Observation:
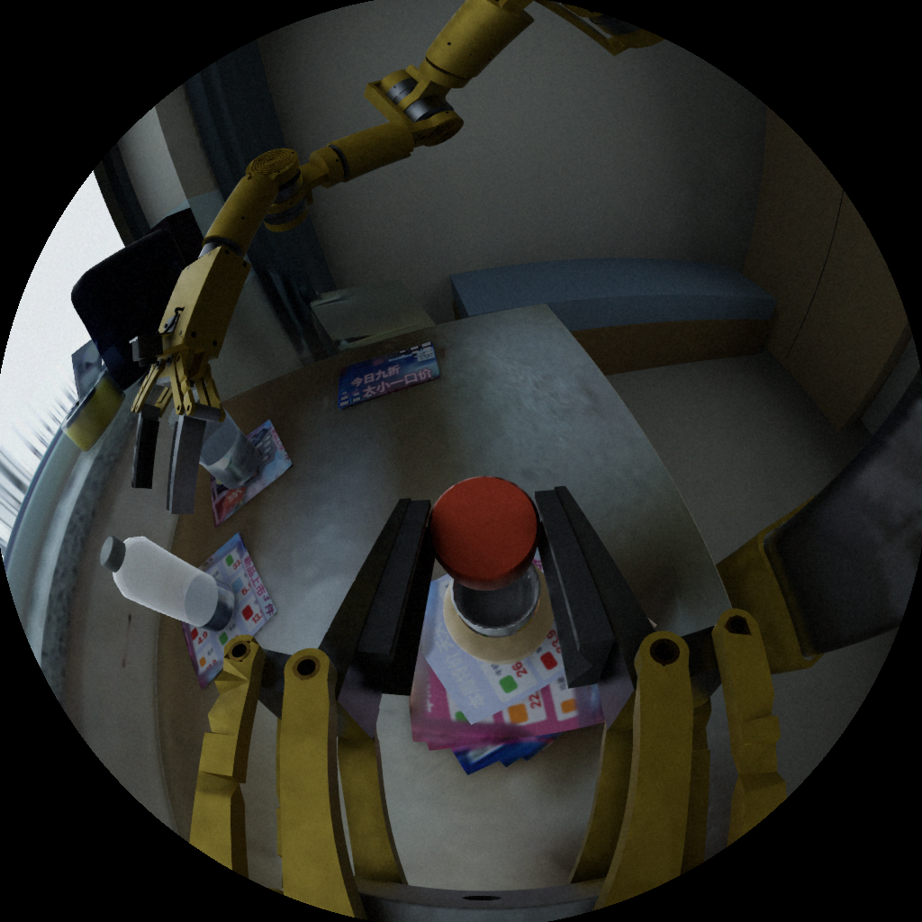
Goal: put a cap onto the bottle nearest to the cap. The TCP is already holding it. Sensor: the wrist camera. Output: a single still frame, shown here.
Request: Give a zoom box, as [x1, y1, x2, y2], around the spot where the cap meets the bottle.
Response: [330, 410, 610, 690]
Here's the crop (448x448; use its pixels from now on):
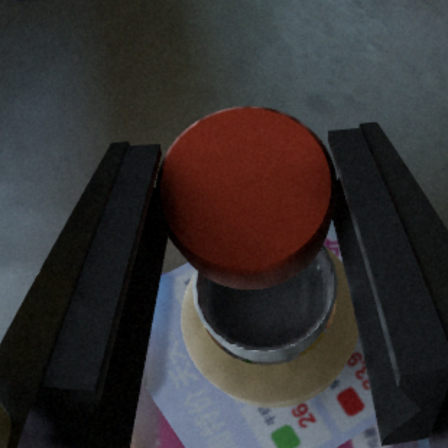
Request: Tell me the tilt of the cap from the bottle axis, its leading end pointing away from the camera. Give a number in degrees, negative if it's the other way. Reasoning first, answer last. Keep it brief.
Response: If it were straight, the cap would be seen about 22° from end-on
It's seen about 18° from end-on
Its back end leans 22 - 18 = 4° nearer to the camera, so its leading end points further from the camera
Answer: 4
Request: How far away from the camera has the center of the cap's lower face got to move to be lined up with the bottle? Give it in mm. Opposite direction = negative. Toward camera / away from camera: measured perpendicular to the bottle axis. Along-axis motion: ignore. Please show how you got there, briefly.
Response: Leading end at (250, 211), bottle at (264, 284)
Gap along the axis ≈ 5.6 mm
Pushed straight on, it lands at (252, 219)
Its miss has a component of 66.6 px further from the camera
Scale that way ≈ 3.71 px/mm
Offset = 66.6 / 3.71 = 18.0 mm
Answer: -18.0
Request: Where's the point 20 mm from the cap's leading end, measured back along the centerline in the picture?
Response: (244, 183)
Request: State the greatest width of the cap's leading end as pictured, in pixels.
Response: 159 px
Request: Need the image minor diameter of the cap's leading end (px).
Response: 149 px
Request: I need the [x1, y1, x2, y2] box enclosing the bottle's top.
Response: [193, 218, 337, 354]
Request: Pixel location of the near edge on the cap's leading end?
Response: (265, 288)
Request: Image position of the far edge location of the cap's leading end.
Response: (236, 141)
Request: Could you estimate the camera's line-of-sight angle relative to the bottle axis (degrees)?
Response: 14 degrees
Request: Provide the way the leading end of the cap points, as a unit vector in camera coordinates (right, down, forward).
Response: [0.13, 0.52, 0.84]
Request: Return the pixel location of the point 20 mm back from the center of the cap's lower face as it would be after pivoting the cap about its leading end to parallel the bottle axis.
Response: (244, 177)
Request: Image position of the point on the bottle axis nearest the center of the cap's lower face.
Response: (263, 279)
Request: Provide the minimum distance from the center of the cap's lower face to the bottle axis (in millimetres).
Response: 18.0 mm
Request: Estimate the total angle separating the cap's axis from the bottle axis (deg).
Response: 4 degrees
